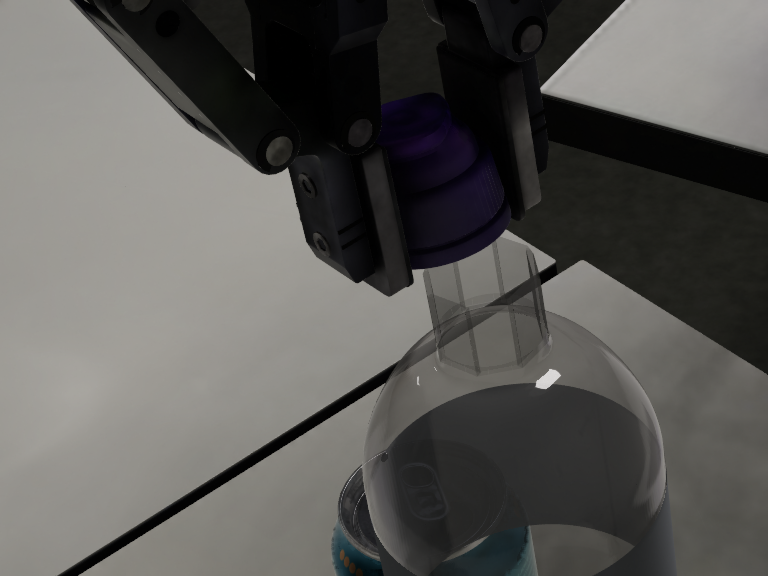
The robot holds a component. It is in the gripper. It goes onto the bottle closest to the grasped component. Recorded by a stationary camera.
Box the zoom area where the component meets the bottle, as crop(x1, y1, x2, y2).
crop(350, 80, 650, 380)
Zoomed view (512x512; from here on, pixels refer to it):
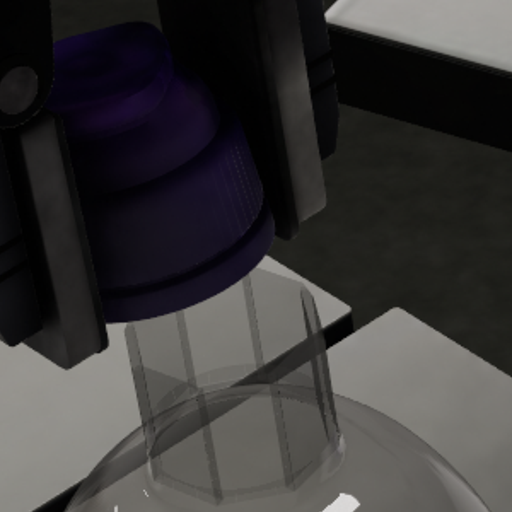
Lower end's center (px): (153, 259)
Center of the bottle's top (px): (221, 327)
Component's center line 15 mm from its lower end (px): (122, 157)
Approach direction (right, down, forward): [0.16, 0.77, 0.62]
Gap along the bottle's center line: 13.1 mm
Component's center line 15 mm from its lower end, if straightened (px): (136, 164)
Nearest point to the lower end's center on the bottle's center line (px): (207, 247)
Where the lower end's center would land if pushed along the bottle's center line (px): (168, 339)
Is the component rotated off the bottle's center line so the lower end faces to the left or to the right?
Right
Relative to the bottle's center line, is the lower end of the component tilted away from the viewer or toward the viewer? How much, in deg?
9.7 deg toward
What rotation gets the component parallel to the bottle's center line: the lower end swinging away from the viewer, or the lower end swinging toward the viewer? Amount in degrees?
9.7 deg away
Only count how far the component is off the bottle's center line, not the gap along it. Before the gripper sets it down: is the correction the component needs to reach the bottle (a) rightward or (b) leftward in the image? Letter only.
a
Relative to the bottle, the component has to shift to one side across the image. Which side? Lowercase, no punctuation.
right
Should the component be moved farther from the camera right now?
Yes
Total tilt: 11.6 deg
